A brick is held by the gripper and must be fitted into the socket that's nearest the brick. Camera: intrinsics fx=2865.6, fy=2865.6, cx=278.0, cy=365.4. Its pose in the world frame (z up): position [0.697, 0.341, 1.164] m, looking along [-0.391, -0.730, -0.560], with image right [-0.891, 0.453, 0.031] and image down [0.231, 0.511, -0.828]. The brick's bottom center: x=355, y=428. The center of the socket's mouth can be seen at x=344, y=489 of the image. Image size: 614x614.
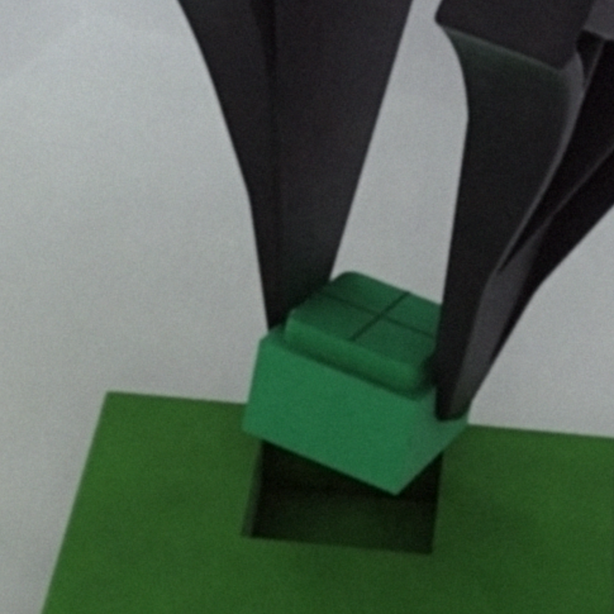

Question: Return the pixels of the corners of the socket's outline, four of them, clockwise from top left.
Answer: x=262, y=426, x=444, y=443, x=431, y=555, x=240, y=536
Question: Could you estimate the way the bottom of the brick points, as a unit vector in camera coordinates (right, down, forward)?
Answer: [-0.17, 0.86, 0.49]
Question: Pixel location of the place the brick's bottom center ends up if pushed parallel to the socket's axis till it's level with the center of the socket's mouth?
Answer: x=352, y=479
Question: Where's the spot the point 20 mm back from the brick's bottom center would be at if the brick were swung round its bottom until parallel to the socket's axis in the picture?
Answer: x=360, y=337
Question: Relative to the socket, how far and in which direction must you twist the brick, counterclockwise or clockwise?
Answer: Twist it 21° counterclockwise.
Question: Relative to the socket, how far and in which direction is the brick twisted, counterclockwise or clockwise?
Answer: It's twisted 21° clockwise.
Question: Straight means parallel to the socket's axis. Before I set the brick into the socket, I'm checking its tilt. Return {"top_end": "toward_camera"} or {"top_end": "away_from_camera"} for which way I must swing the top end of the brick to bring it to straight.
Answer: {"top_end": "toward_camera"}
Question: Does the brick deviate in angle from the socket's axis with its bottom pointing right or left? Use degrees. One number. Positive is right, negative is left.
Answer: -8
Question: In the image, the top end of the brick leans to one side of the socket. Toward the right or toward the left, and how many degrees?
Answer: Toward the right, 8°
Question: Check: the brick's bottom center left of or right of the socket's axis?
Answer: Right
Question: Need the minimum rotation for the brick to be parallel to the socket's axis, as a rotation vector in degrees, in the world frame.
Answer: [0, 9, 0]
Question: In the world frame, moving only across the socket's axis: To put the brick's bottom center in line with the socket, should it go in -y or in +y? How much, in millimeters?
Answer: +y, 2.1 mm
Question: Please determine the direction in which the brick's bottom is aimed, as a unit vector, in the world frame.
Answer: [0.16, 0.01, -0.99]
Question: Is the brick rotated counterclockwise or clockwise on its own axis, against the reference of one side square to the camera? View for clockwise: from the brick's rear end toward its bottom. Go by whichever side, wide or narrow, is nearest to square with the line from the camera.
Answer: Clockwise
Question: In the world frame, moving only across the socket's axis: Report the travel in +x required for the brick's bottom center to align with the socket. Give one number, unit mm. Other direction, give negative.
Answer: 2.8
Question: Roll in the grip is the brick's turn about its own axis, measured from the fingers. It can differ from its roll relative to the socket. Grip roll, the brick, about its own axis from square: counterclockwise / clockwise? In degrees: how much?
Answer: 0°
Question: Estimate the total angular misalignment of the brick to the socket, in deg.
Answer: 9°
